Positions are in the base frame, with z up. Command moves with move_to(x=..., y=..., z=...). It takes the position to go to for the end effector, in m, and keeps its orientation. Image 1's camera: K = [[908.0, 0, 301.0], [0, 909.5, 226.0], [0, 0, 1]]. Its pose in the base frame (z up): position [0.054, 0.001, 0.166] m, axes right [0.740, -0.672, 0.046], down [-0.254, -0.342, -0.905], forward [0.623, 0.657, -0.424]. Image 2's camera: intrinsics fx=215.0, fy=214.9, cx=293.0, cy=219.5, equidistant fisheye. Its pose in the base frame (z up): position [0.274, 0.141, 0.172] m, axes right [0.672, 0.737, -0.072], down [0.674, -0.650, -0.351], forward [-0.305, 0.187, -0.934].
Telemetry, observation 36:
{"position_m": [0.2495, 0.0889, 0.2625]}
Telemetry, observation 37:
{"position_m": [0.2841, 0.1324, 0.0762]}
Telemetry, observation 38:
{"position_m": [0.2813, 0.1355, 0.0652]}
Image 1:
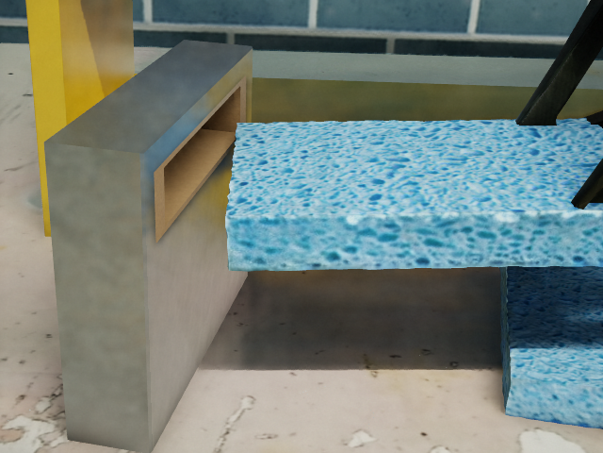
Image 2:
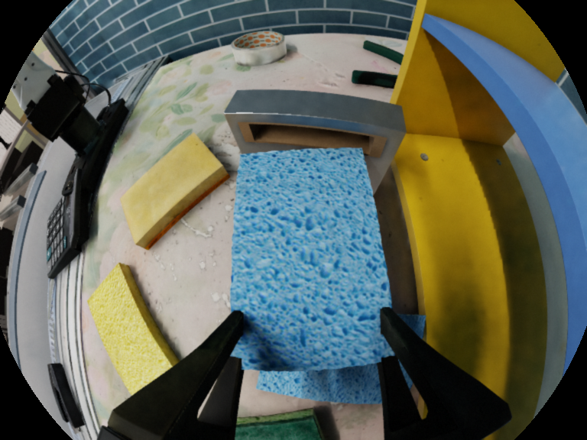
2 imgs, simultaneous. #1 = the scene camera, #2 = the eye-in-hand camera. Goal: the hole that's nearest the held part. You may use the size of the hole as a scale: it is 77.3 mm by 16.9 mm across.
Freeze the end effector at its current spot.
move_to(x=0.2813, y=0.1355, z=0.0652)

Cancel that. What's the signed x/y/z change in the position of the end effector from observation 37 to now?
[-0.0028, 0.0031, -0.0110]

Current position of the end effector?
[0.2813, 0.1355, 0.0652]
